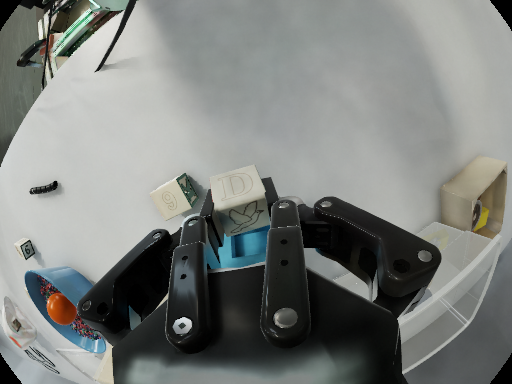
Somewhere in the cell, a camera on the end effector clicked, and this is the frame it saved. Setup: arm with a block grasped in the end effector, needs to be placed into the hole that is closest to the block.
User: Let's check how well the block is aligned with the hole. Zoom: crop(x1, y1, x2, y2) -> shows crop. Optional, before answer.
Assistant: crop(160, 130, 310, 280)
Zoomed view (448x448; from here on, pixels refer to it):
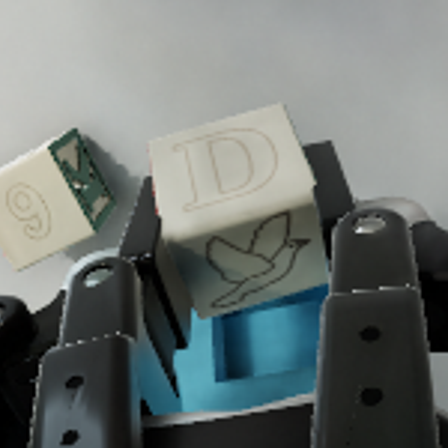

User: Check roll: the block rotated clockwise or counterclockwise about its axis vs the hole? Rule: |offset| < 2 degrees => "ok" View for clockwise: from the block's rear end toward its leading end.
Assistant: Counterclockwise

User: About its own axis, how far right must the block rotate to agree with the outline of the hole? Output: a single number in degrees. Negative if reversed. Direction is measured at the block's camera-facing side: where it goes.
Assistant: -7.0

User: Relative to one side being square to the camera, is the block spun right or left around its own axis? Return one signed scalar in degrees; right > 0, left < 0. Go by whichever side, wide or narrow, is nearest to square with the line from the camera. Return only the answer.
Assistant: -0.6

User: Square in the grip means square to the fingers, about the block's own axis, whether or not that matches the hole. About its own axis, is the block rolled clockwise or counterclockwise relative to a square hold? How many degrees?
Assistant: Counterclockwise, 7.6 degrees

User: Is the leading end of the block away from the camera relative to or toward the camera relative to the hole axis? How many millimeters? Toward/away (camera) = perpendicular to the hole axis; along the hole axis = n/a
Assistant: Away, 3.3 mm

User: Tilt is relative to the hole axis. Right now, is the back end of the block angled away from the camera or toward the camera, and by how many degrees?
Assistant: Toward the camera, 6.5 degrees

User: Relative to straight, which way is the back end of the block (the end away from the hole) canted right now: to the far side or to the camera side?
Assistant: Camera side

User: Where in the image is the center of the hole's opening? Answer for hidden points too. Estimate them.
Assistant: (272, 321)

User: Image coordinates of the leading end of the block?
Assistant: (253, 253)

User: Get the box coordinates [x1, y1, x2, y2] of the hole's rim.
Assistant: [209, 265, 345, 383]

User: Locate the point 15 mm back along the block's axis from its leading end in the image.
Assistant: (240, 211)

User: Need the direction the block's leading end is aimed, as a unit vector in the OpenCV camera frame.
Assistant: [0.14, 0.68, 0.72]

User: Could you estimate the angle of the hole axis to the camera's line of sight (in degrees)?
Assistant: 38.4 degrees

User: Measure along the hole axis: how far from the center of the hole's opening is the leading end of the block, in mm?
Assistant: 22.4 mm

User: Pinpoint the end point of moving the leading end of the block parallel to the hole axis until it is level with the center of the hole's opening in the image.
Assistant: (271, 311)
